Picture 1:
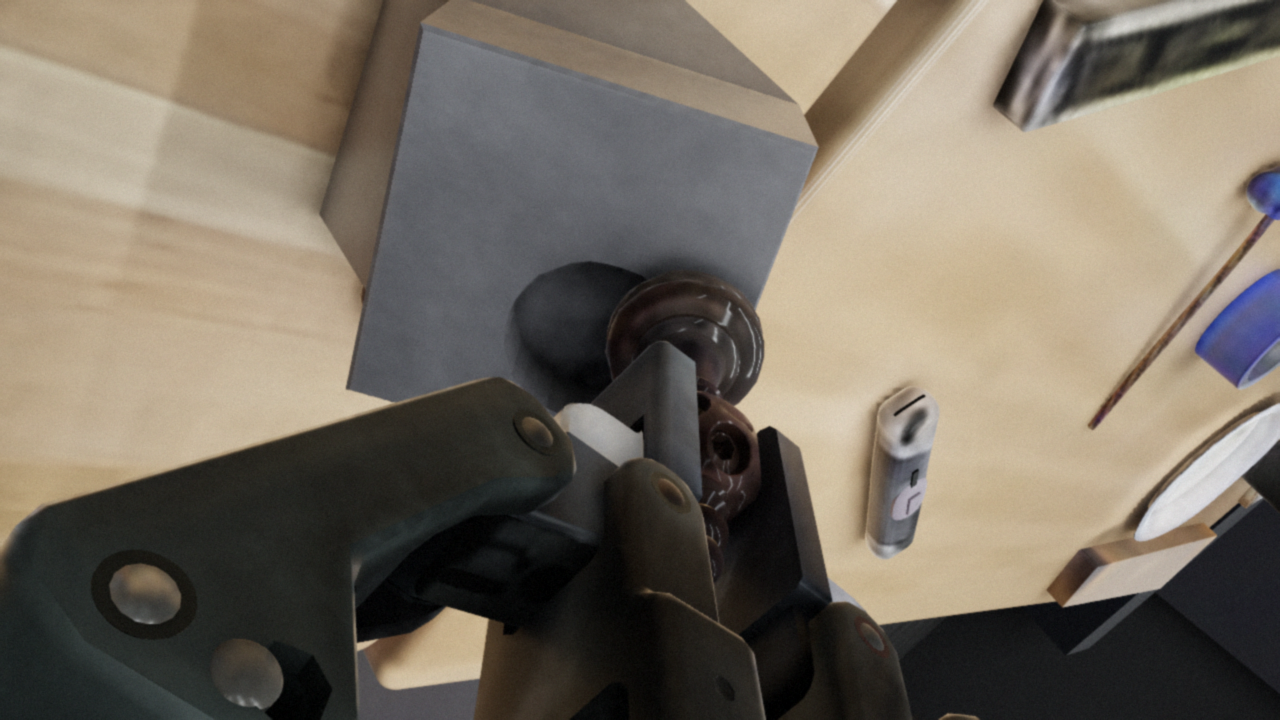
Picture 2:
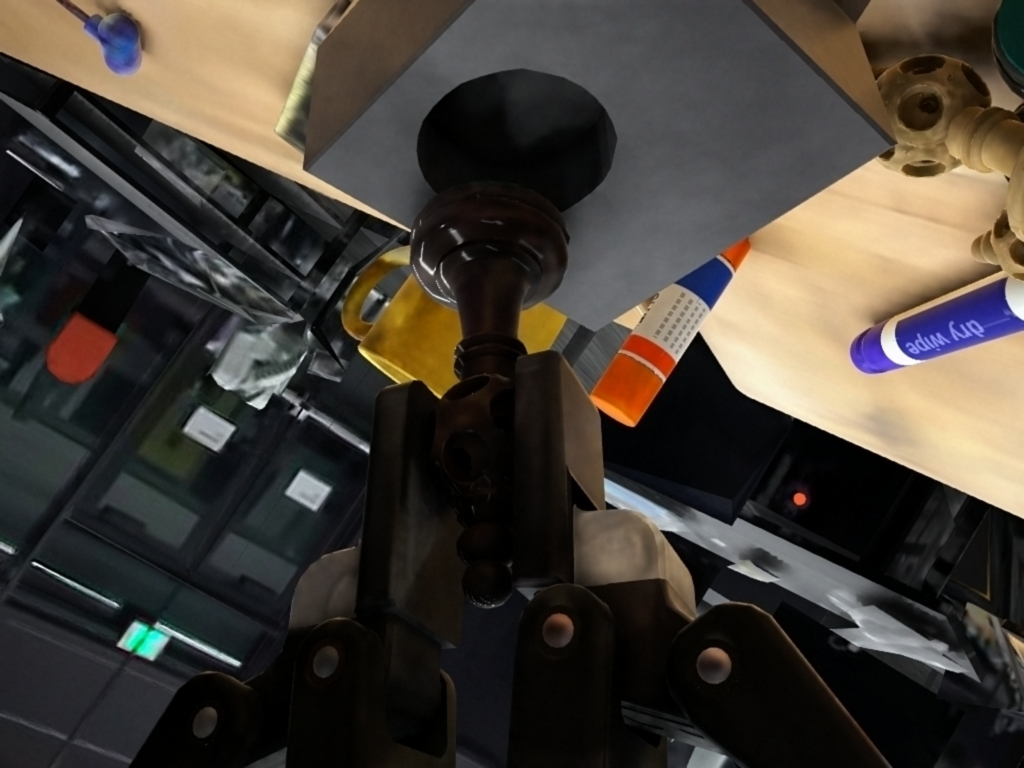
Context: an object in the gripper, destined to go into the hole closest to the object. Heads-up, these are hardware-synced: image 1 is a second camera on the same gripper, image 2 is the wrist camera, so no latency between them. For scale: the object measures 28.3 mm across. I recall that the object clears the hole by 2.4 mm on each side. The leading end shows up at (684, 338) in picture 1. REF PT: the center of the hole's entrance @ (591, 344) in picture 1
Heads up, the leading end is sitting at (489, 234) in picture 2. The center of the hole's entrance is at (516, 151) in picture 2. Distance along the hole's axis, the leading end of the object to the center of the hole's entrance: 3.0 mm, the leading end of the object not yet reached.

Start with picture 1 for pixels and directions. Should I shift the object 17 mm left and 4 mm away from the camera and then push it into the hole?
Yes. It's already straight, so go ahead.

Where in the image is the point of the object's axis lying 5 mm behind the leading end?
(684, 350)

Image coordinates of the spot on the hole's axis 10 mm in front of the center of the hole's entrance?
(587, 368)

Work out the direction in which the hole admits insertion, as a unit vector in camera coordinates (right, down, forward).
[0.03, -0.44, 0.90]

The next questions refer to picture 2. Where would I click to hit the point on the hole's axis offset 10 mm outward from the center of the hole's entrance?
(518, 195)

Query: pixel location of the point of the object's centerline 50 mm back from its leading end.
(491, 482)

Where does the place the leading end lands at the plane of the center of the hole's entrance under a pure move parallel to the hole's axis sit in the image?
(488, 222)

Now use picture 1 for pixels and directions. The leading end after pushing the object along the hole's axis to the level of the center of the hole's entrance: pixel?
(684, 331)
